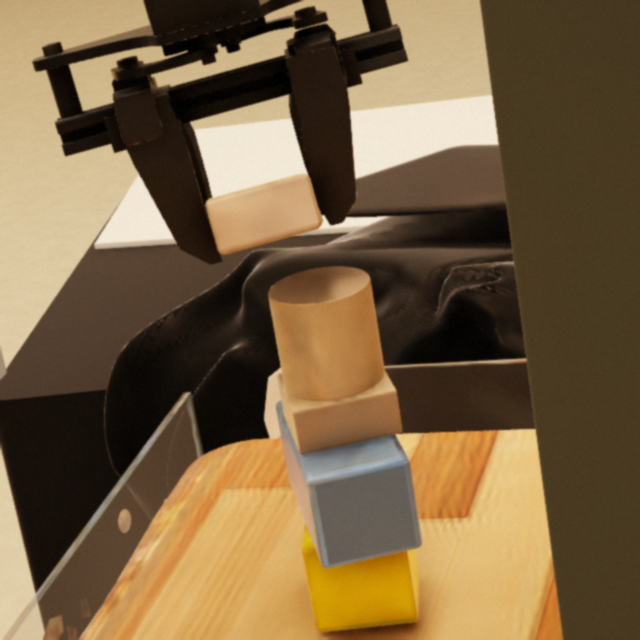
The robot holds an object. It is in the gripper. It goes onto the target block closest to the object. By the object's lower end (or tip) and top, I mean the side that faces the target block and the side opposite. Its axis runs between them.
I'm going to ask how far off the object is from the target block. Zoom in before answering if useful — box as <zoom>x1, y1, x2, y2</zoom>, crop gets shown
<zoom>140, 140, 400, 400</zoom>
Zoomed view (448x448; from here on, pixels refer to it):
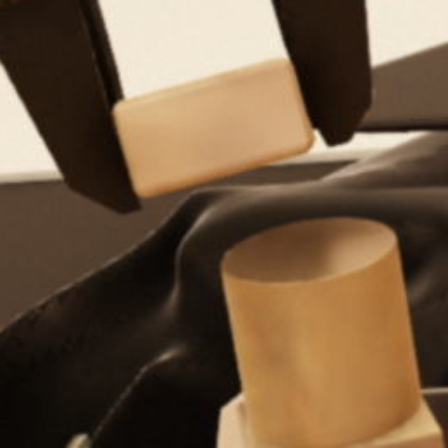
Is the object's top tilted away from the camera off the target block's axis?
Yes
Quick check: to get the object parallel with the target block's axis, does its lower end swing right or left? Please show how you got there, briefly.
Lower end at (232, 171)
10 mm back along its center line: (215, 113)
If it were straight, that would be at (222, 114)
The difference has a component of 6.0 px left
At about 6.08 px/mm, that's 6.0 / 6.08 = 1.0 mm
Its top leans asin(1.0 / 10) = 6° that way, so its lower end points right
So: Left
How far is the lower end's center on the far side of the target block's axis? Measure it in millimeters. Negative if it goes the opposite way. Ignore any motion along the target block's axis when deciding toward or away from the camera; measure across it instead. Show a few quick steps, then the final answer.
Lower end at (232, 171), target block at (308, 249)
Gap along the axis ≈ 12.1 mm
Pushed straight on, it lands at (244, 239)
Its miss has a component of 19.9 px away from the camera
Scale that way ≈ 2.04 px/mm
Offset = 19.9 / 2.04 = 9.8 mm
So: +9.8
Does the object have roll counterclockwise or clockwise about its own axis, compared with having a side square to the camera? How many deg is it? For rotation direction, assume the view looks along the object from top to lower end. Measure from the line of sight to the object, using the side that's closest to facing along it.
2° clockwise
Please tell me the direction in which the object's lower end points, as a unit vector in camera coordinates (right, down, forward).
[0.27, 0.96, 0.06]
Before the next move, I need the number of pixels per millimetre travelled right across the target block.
6.1
